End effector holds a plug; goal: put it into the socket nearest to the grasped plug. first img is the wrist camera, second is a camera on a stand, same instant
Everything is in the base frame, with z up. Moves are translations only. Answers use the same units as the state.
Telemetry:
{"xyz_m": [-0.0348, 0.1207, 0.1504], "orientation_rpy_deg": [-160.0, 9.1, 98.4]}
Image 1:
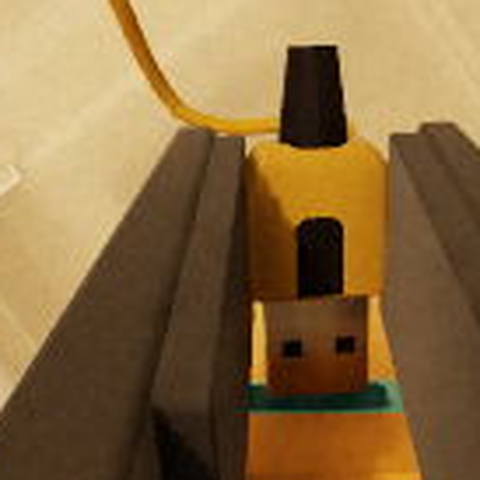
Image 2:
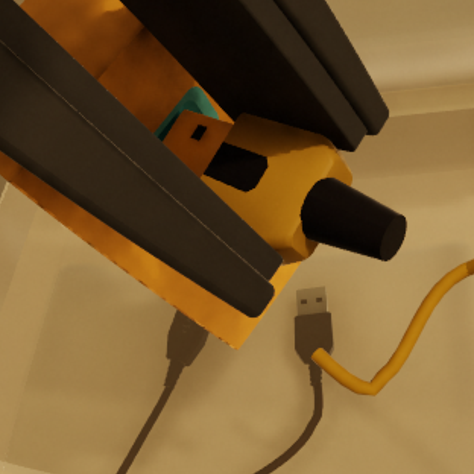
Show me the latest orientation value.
[-160.0, 9.1, 98.4]
